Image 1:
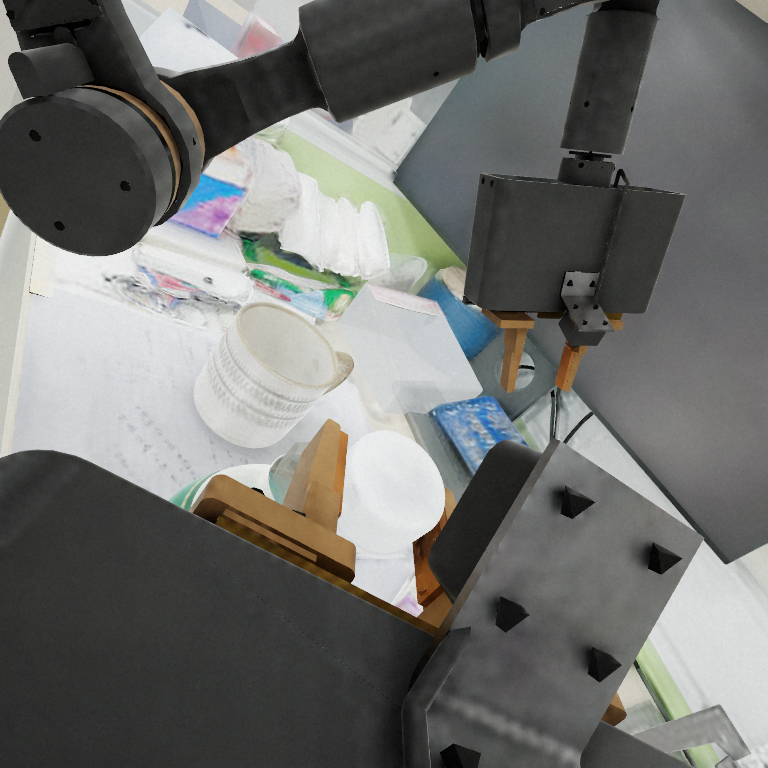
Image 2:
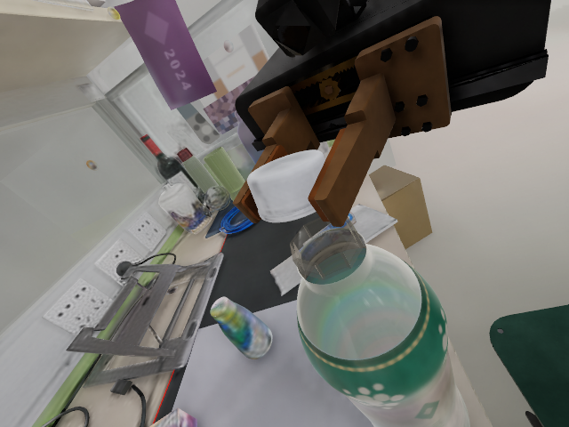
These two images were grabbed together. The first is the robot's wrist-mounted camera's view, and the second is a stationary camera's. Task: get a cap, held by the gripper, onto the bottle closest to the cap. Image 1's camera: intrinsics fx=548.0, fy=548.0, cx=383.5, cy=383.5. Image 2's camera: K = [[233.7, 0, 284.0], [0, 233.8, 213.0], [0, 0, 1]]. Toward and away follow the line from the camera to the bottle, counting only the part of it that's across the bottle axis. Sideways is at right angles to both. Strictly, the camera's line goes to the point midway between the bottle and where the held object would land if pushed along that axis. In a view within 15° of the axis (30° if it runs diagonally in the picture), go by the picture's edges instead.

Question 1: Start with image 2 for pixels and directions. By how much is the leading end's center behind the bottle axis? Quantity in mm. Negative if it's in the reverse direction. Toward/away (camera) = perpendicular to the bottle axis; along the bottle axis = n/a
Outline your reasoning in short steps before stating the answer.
Image 2: leading end at [296, 202], bottle at [321, 237]
Image 1: leading end at [369, 503], bottle at [323, 474]
Let g be the gap along the axis, d the offset away from image 2's camera, and s the offset to the right in image 2
s ≈ -1.4 mm
In image 2 it looks 16.2 mm out along the axis: 0.79 g + 0.62 d + 0.01 s = 16.2
In image 1 it looks 14.5 mm across the axis (right is positive): 0.92 d - 0.4 s = 14.5
Solving: g = 8.6 mm, d = 15.2 mm
So: 15.2
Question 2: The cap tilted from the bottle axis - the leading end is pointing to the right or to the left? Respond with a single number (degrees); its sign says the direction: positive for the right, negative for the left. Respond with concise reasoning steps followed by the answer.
Leading end at [296, 202]
10 mm back along its center line: [288, 178]
If it were straight, that would be at [284, 181]
The difference has a component of 4.6 px to the right
At about 2.71 px/mm, that's 4.6 / 2.71 = 1.7 mm
Its back end leans asin(1.7 / 10) = 10° that way, so its leading end points to the left
So: -10
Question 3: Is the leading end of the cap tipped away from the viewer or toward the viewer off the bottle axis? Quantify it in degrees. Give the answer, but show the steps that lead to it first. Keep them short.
Leading end at [296, 202]
10 mm back along its center line: [288, 178]
If it were straight, that would be at [284, 181]
The difference has a component of 1.1 px away from the viewer
At about 1.02 px/mm, that's 1.1 / 1.02 = 1.1 mm
Its back end leans asin(1.1 / 10) = 6° that way, so its leading end points toward the viewer
So: 6° toward
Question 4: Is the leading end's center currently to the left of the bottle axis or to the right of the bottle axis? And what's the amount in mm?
1.4 mm left
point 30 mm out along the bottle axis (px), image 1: [385, 411]
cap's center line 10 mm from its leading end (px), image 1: [389, 488]
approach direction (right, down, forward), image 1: [-0.60, 0.63, 0.49]
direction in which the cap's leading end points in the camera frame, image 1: [-0.54, 0.53, 0.65]
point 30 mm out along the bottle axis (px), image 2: [280, 164]
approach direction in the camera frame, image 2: [0.47, 0.74, 0.48]
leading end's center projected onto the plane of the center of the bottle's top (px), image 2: [306, 218]
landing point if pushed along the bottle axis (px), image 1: [351, 519]
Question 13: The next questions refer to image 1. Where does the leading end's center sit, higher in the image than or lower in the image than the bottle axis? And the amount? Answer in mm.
14.8 mm lower
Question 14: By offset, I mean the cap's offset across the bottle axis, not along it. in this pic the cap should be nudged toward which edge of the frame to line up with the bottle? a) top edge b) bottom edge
a
